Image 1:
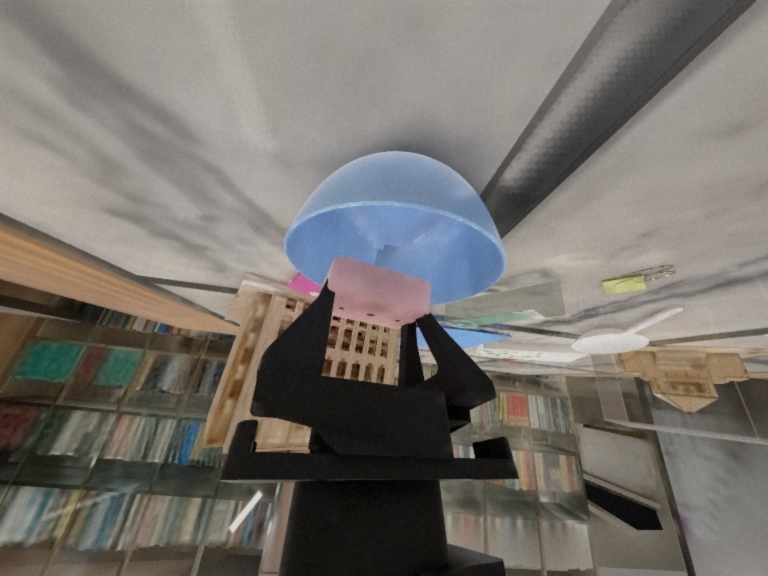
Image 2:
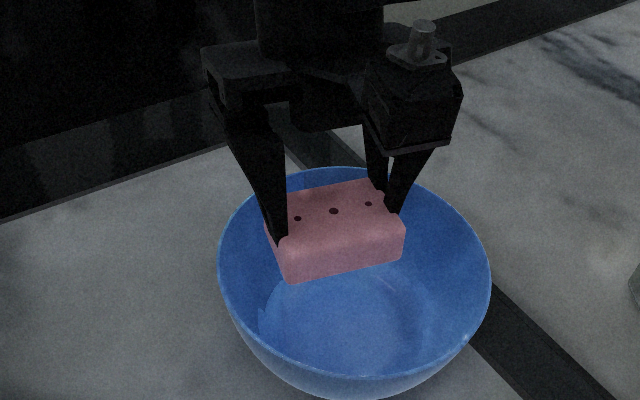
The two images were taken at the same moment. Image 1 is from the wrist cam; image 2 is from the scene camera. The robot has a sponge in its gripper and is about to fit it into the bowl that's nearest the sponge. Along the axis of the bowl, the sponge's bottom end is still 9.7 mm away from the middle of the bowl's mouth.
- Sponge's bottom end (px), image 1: (374, 280)
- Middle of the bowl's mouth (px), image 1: (391, 274)
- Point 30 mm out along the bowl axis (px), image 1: (387, 314)
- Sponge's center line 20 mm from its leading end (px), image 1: (371, 308)
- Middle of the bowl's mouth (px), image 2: (354, 256)
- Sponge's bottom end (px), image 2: (331, 245)
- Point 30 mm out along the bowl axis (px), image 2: (360, 218)
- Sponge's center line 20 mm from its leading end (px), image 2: (333, 217)
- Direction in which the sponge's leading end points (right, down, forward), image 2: [-0.04, 0.75, 0.66]
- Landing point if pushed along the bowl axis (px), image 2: (329, 257)
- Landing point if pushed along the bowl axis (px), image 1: (376, 267)
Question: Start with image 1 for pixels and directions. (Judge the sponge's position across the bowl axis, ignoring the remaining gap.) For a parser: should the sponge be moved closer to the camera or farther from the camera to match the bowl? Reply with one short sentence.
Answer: It should be moved farther from the camera.
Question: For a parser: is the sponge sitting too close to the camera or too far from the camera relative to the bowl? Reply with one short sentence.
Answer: It is too close to the camera.
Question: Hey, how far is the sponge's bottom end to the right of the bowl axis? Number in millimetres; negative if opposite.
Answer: -11
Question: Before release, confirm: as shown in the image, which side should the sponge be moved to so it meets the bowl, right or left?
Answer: Right
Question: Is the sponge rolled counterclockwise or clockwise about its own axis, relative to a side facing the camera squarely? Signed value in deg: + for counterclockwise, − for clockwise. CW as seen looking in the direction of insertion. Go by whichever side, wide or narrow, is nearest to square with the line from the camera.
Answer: -17
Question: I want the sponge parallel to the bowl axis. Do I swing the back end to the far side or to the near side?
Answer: Far side
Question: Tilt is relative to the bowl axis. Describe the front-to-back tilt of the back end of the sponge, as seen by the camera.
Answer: Leaning toward the camera
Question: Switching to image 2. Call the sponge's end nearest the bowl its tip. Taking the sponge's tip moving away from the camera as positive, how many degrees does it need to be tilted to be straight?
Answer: 3°
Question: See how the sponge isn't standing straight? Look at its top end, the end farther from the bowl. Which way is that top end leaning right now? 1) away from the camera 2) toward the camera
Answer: 1
